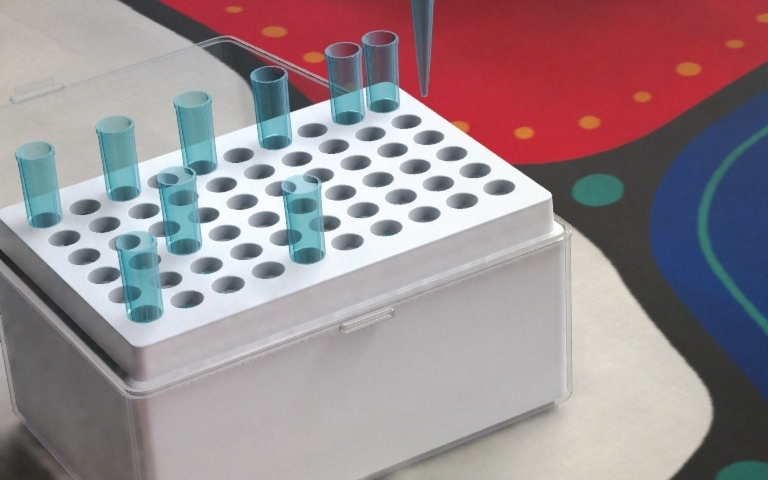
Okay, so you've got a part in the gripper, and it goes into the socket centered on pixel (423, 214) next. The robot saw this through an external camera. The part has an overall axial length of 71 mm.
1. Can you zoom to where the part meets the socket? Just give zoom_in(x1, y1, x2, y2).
zoom_in(270, 0, 620, 350)
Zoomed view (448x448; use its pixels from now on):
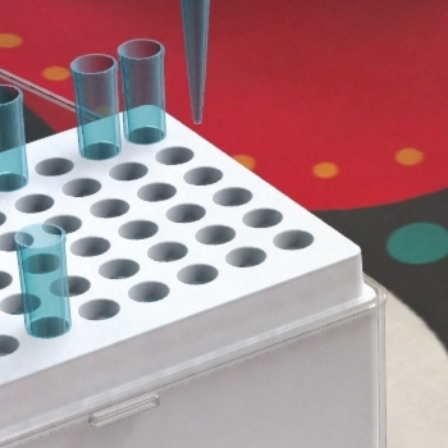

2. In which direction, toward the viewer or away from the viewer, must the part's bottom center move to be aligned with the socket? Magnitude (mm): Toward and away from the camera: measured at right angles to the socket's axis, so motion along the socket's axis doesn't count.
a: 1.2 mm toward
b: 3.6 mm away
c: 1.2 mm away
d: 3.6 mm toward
d

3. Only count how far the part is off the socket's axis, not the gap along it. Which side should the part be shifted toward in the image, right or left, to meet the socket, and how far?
Left, 1.9 mm

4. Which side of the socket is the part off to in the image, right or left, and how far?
Right, 1.9 mm

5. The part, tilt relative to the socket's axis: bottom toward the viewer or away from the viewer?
toward

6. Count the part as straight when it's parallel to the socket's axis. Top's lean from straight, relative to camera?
3° away from the camera.

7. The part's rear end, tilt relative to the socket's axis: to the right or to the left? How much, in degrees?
right, 2 degrees

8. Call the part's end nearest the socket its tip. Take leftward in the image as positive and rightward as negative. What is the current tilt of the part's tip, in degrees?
2°

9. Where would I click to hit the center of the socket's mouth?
(197, 274)

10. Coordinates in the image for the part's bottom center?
(197, 122)

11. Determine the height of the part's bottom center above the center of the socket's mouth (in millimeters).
29.4 mm

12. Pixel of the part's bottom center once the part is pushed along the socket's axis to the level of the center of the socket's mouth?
(206, 263)

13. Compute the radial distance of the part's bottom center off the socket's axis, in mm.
4.0 mm
